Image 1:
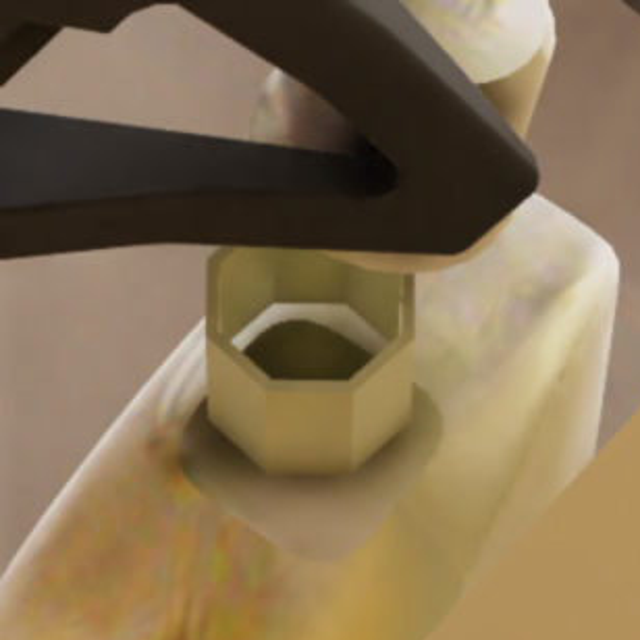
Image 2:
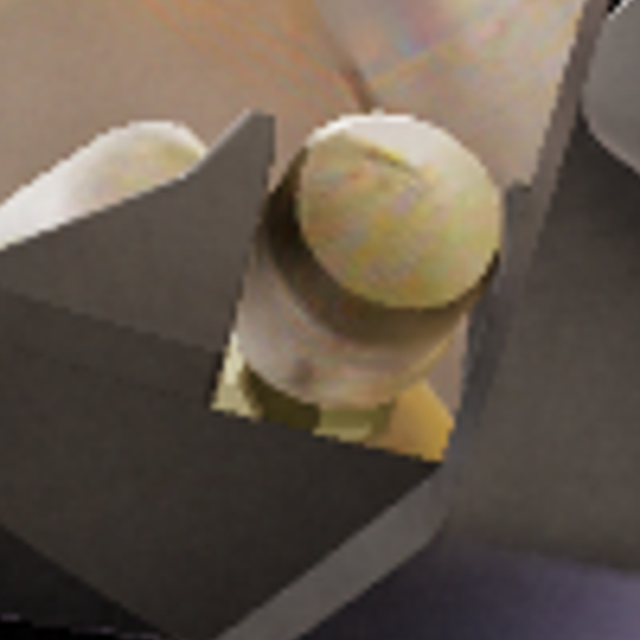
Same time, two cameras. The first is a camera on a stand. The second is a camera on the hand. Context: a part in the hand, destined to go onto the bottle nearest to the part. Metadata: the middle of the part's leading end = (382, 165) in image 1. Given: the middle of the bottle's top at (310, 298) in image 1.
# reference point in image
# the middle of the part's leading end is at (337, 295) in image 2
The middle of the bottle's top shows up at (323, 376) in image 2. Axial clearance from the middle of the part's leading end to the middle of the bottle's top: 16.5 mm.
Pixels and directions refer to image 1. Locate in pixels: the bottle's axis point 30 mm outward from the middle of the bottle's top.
(312, 168)
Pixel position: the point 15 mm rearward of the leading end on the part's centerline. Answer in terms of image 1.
(413, 73)
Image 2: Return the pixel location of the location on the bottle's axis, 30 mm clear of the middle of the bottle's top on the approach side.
(428, 364)
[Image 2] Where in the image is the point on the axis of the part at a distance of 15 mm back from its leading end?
(370, 250)
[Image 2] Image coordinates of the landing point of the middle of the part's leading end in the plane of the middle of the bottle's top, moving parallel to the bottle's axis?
(286, 306)
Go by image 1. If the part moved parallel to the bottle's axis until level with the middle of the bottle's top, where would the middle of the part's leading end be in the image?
(379, 236)
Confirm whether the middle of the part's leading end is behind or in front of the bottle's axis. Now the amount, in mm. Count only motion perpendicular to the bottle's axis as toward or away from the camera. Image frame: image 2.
4 mm in front
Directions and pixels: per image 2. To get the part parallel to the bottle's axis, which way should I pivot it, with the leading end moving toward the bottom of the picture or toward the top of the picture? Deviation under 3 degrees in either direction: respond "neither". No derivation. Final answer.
up
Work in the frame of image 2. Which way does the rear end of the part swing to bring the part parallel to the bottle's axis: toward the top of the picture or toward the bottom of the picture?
down
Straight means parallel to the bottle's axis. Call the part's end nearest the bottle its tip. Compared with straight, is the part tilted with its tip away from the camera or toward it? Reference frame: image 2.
It's tilted with its tip away from the camera.
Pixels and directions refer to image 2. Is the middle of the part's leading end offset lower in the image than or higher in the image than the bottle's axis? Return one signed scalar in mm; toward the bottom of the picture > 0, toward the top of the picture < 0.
-10
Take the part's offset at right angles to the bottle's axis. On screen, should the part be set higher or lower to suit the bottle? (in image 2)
lower
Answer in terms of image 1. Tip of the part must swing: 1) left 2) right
2
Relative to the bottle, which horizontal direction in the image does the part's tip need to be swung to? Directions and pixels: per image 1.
Right
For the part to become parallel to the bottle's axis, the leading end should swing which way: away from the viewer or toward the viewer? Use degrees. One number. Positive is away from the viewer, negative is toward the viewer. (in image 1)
+13.0
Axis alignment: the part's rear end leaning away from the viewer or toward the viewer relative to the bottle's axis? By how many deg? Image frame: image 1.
13.0 degrees away
